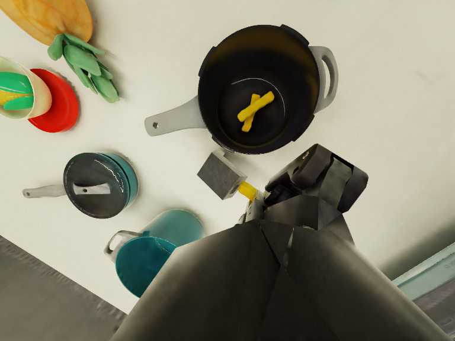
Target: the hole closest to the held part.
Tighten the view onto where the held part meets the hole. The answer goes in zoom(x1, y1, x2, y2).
zoom(190, 130, 290, 230)
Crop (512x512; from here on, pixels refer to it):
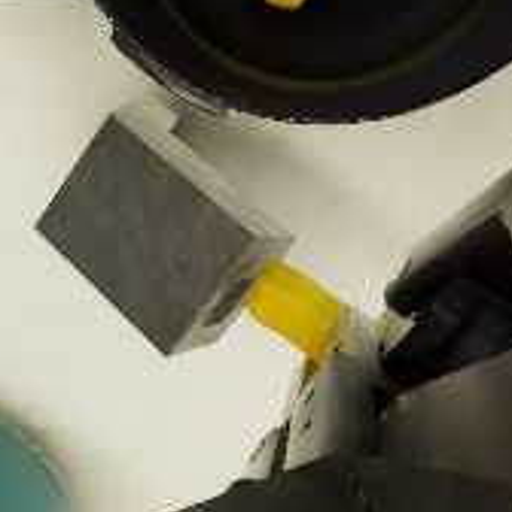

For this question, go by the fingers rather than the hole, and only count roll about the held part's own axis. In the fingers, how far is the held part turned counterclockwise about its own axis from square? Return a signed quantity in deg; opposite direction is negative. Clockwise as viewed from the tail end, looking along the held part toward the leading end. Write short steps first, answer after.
Across its leading end, its midline runs from [248, 291] to [265, 263]
Square in the fingers, that would run from [244, 294] to [269, 261]
So it's rolled about 24° counterclockwise
Final answer: +24

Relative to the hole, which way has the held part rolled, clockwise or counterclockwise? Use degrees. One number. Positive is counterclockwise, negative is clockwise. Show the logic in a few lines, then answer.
Across its leading end, its midline runs from [248, 291] to [265, 263]
Matched to the hole, that would run from [245, 294] to [268, 261]
So it's rolled about 24° counterclockwise
Final answer: +24

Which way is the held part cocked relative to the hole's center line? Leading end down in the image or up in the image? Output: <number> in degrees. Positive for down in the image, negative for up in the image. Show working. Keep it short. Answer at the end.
Leading end at [256, 277]
10 mm back along its center line: [291, 304]
If it were straight, that would be at [289, 306]
The difference has a component of 2.4 px up in the image
At about 4.38 px/mm, that's 2.4 / 4.38 = 0.5 mm
Its tail end leans asin(0.5 / 10) = 3° that way, so its leading end points down in the image
Final answer: +3

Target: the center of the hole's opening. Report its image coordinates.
[228, 302]

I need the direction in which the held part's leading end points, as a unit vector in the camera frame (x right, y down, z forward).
[-0.76, -0.59, 0.27]

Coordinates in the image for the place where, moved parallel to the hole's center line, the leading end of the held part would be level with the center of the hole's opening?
[249, 271]
